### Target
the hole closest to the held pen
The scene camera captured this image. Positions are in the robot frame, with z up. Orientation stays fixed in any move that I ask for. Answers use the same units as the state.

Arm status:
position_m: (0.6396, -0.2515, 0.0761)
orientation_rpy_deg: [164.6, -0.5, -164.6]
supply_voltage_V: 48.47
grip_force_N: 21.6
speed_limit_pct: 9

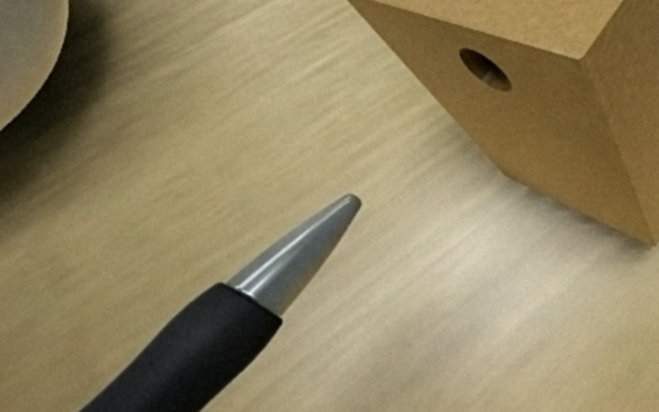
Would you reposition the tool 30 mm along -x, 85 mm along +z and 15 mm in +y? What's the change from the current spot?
(-0.0300, 0.0150, 0.0850)
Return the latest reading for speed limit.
9%
